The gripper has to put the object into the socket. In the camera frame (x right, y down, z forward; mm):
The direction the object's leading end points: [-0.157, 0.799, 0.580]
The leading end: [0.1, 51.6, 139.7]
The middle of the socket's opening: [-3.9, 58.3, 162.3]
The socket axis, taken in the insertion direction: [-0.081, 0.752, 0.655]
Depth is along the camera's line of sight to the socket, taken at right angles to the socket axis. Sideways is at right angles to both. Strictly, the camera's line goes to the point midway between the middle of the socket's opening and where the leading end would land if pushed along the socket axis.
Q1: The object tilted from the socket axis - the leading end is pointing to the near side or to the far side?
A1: near side

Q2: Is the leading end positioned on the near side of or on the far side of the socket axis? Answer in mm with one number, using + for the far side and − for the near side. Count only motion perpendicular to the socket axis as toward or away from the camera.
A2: -12.2

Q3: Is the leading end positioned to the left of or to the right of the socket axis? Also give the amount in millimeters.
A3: right, 3.8 mm

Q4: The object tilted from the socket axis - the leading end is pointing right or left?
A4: left
